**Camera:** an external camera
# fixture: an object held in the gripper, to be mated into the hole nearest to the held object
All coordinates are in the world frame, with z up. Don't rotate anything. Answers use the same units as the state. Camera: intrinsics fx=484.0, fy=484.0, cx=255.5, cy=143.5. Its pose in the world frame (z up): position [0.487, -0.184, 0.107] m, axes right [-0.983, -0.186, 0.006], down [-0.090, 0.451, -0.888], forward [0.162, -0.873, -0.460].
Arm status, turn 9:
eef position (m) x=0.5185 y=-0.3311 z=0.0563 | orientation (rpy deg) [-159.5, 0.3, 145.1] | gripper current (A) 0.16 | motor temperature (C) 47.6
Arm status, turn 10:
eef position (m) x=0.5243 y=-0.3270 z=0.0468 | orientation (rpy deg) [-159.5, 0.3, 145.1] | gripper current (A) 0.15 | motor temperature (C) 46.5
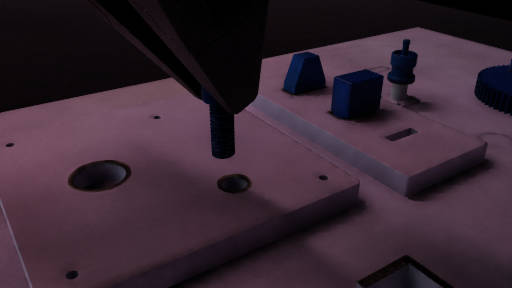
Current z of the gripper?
0.0468 m

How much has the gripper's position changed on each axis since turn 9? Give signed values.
x=0.0058 y=0.0041 z=-0.0095

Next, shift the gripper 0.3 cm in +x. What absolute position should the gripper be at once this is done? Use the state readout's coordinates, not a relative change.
x=0.5273 y=-0.3270 z=0.0468
